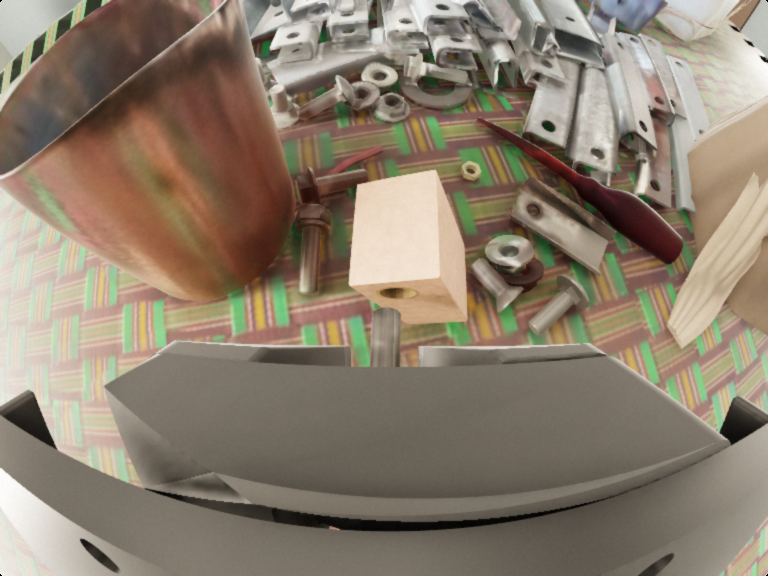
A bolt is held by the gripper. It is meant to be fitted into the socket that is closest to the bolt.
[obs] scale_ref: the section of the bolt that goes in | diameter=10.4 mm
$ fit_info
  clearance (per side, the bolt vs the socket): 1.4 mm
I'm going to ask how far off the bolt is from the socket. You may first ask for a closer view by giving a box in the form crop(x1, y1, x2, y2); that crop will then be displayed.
crop(320, 280, 440, 400)
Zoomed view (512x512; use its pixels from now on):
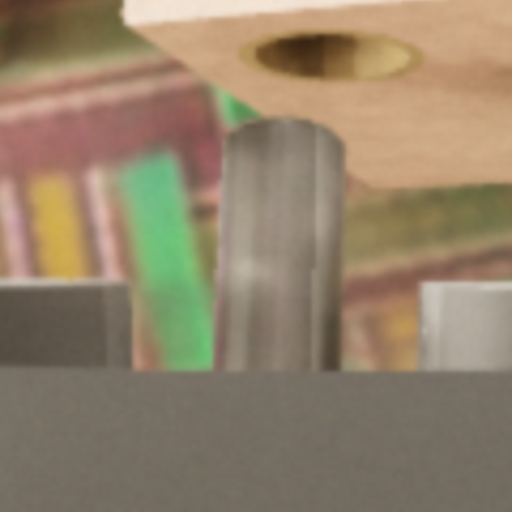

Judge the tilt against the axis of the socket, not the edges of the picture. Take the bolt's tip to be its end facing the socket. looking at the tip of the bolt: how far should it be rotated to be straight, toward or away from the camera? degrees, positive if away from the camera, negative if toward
-4°

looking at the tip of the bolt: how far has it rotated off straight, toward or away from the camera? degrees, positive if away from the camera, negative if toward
+4°
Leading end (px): x=284, y=131
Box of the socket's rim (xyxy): [254, 34, 409, 78]
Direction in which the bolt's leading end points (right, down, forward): [0.03, -0.93, 0.37]
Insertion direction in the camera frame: [0.04, -0.95, 0.30]
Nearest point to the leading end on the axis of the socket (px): x=329, y=133
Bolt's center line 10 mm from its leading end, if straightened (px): x=280, y=249
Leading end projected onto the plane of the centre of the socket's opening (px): x=287, y=55
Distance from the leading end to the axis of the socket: 3.8 mm
